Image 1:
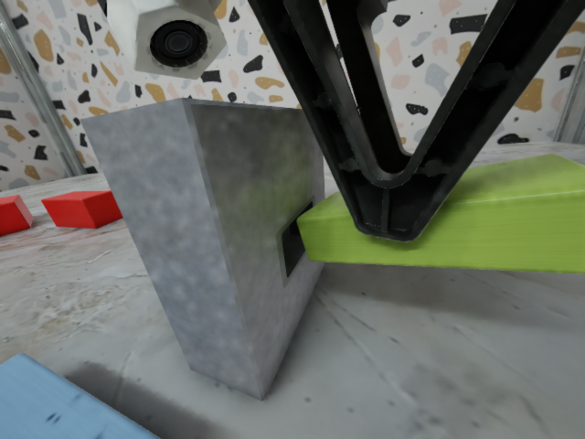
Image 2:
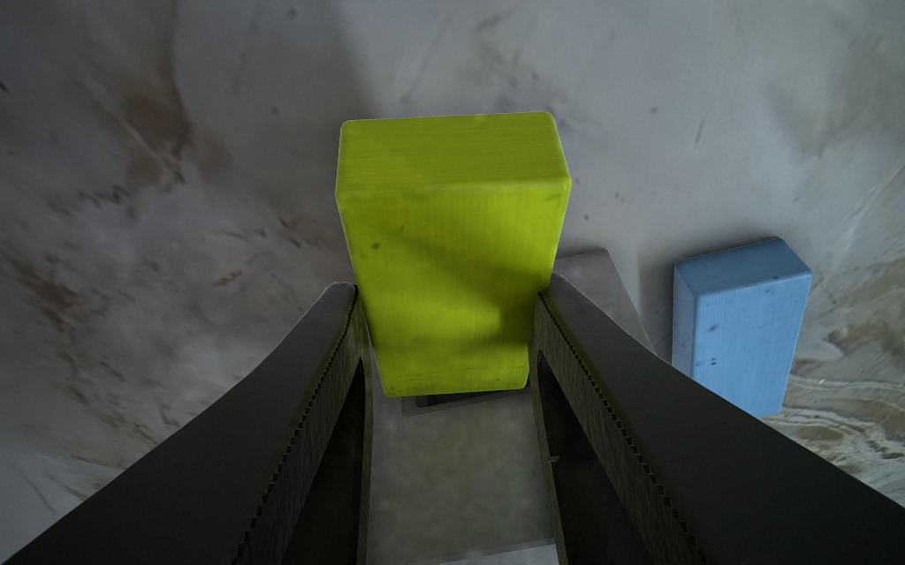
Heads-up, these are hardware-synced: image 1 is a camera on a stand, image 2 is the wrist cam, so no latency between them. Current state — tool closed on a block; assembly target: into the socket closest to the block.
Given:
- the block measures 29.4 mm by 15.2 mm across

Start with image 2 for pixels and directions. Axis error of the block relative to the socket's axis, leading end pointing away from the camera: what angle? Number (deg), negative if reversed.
16
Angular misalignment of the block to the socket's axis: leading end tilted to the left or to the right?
left
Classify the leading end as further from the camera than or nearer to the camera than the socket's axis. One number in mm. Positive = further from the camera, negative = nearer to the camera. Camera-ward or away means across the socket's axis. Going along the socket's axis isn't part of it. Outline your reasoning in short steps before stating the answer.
Image 2: leading end at (453, 362), socket at (480, 367)
Image 1: leading end at (322, 223), socket at (301, 234)
Let g be the gap along the axis, d the offset away from image 2's camera, and s the offset to the right in image 2
s ≈ -5.3 mm
In image 2 it looks 2.6 mm out along the axis: 0.66 g + 0.75 d + 0.02 s = 2.6
In image 1 it looks 7.1 mm out along the axis: 0.94 g + 0.21 d - 0.27 s = 7.1
Solving: g = 6.5 mm, d = -2.1 mm
Answer: -2.1
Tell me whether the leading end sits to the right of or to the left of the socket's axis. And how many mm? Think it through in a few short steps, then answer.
Leading end at (453, 362), socket at (480, 367)
Gap along the axis ≈ 6.5 mm
Pushed straight in, it lands at (459, 381)
Its miss has a component of 23.8 px to the left
Scale that way ≈ 4.49 px/mm
Offset = 23.8 / 4.49 = 5.3 mm
Answer: left, 5.3 mm
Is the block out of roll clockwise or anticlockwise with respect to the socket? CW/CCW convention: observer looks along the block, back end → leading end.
clockwise
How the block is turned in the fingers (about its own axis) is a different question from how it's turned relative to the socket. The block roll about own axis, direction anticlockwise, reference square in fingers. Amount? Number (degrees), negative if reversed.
1
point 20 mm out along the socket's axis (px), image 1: (359, 240)
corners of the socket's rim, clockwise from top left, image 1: (312, 200), (314, 235), (287, 279), (281, 234)
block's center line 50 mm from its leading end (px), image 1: (523, 206)
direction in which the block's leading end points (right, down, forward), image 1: [-0.78, 0.08, 0.62]
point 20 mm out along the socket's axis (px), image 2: (460, 303)
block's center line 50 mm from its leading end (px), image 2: (451, 193)
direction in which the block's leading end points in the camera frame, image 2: [0.01, 0.59, 0.81]
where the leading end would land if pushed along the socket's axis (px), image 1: (305, 221)
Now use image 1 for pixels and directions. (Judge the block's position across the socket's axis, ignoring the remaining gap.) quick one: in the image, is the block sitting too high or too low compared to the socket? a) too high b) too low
a
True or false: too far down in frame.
False
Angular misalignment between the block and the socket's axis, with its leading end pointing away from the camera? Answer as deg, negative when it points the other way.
17
